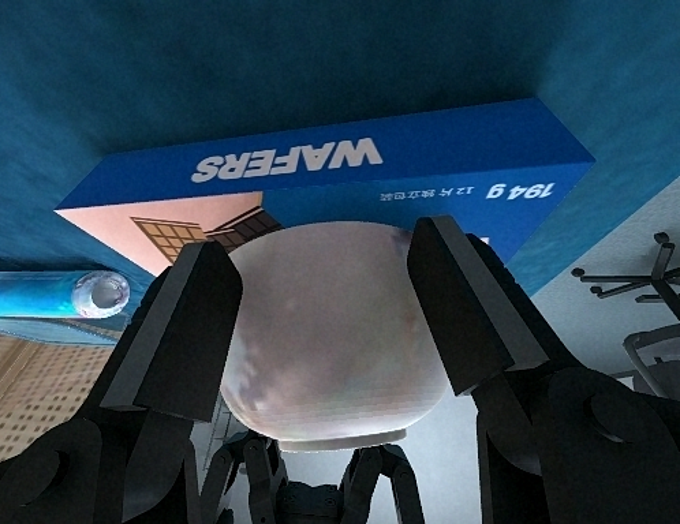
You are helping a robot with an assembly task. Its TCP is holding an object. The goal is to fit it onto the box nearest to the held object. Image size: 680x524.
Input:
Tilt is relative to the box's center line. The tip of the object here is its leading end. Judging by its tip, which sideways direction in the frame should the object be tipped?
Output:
Right

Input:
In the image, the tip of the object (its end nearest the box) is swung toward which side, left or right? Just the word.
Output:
left

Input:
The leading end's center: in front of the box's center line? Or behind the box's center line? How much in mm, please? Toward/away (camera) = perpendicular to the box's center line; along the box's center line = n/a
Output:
Behind, 4.8 mm

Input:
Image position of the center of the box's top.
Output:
(304, 260)

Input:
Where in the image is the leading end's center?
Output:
(329, 297)

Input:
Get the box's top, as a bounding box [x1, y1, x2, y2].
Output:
[50, 157, 602, 299]

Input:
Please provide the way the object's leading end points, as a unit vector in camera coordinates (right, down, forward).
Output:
[-0.08, -0.84, 0.54]

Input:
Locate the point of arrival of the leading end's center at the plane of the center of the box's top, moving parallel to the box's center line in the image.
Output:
(331, 267)
